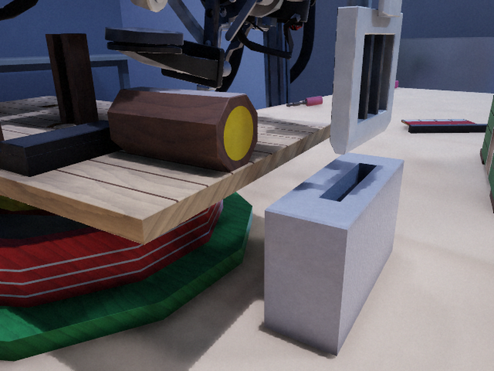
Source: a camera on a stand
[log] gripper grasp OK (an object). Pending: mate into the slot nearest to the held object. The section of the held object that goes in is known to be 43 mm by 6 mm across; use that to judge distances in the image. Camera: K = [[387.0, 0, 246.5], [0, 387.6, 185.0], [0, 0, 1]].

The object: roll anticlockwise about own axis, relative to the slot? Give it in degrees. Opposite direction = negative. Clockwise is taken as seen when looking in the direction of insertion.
-4
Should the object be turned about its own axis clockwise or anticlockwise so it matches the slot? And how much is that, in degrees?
anticlockwise, 4 deg
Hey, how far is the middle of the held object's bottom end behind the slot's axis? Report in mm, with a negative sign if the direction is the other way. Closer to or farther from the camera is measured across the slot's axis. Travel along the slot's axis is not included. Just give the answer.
1.2
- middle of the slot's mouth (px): (351, 179)
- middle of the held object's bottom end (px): (362, 141)
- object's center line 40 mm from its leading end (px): (373, 17)
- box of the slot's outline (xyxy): [318, 162, 377, 202]
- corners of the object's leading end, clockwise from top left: (332, 154), (376, 130), (386, 131), (345, 156)
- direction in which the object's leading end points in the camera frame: [0.02, 0.94, 0.35]
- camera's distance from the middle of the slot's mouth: 14.6 cm
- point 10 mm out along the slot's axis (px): (353, 153)
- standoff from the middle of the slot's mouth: 14.1 mm
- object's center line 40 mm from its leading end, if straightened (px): (374, 17)
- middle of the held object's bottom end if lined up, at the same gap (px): (354, 141)
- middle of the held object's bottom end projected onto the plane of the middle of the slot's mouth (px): (359, 179)
